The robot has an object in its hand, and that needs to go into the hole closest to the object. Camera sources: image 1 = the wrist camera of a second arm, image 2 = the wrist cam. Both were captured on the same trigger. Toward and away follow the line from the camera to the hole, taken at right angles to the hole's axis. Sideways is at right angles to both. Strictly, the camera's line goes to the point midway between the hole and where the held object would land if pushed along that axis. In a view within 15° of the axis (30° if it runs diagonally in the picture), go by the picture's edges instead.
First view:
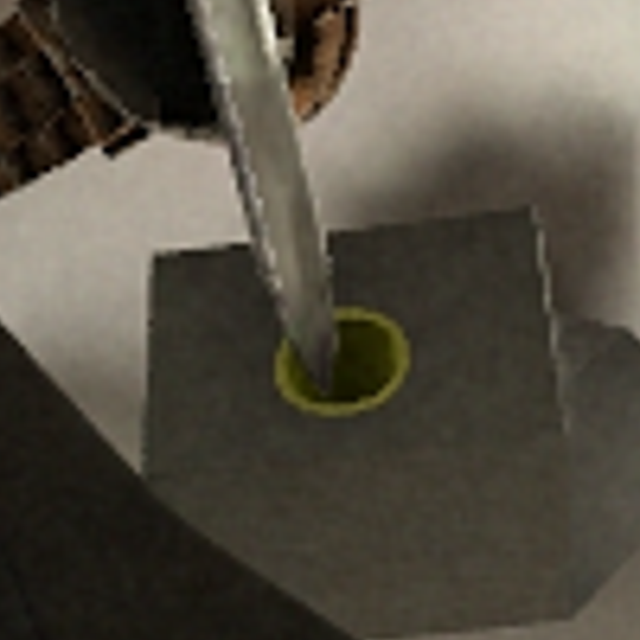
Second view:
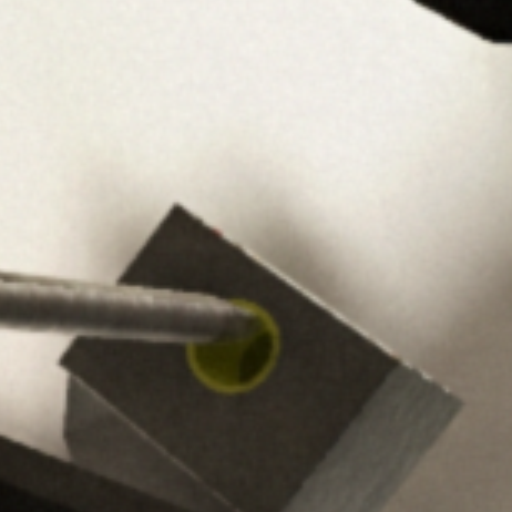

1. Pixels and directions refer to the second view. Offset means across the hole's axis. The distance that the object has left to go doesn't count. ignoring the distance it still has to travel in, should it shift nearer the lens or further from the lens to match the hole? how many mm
further from the lens, 1.9 mm

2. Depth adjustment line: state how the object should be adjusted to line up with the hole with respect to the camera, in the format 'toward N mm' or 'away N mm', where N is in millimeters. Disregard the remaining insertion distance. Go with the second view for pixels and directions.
away 1.9 mm

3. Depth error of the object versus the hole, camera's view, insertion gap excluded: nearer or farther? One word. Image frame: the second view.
nearer

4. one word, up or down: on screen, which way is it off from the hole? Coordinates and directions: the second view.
up

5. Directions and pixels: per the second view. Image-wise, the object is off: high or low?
High

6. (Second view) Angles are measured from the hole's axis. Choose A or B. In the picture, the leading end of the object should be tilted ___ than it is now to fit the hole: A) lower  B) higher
A
